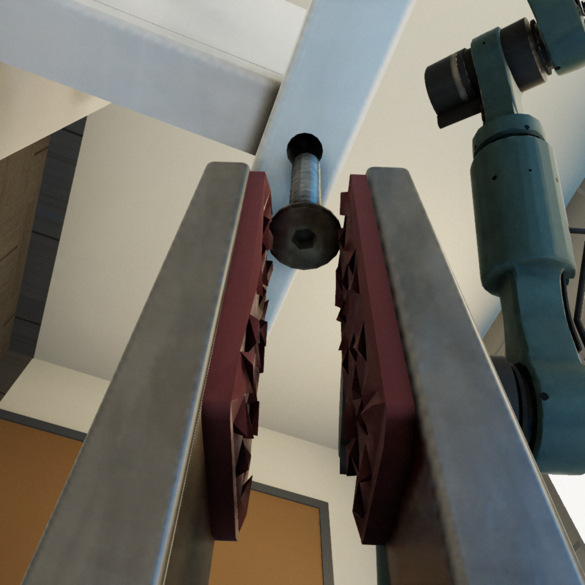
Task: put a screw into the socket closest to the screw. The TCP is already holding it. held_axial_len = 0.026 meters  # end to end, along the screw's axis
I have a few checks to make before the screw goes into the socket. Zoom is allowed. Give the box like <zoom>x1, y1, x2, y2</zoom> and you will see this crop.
<zoom>230, 70, 390, 230</zoom>
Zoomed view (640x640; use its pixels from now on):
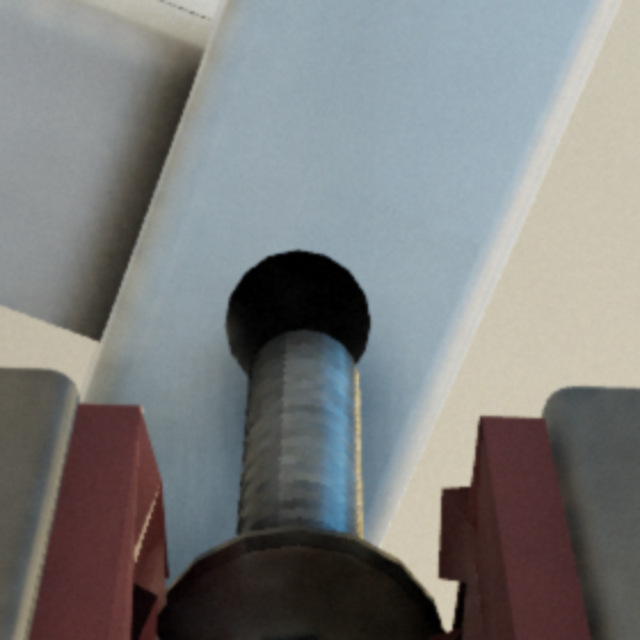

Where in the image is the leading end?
(303, 378)

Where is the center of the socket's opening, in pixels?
(297, 324)

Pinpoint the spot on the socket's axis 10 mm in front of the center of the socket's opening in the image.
(298, 388)

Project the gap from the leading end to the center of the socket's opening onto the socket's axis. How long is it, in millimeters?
Can't tell exactly when looking along the axis: about 0 to 11 mm. A look from the side would help.

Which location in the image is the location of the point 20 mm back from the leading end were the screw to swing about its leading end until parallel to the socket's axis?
(307, 536)

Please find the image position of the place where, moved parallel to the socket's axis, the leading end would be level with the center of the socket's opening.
(303, 358)

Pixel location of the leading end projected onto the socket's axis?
(298, 343)

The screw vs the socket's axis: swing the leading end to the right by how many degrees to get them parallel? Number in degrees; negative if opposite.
-0.9

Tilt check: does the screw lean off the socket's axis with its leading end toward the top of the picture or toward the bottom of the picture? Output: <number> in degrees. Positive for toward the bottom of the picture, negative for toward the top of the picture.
-6.3

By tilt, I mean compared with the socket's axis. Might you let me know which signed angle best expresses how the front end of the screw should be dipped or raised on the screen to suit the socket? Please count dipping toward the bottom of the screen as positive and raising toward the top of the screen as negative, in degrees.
+6.3°

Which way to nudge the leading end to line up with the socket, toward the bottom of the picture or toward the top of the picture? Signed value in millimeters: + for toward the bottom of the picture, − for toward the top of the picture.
-1.5

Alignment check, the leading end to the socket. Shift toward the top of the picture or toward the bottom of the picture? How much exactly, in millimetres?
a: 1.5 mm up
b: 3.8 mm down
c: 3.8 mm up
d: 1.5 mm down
a
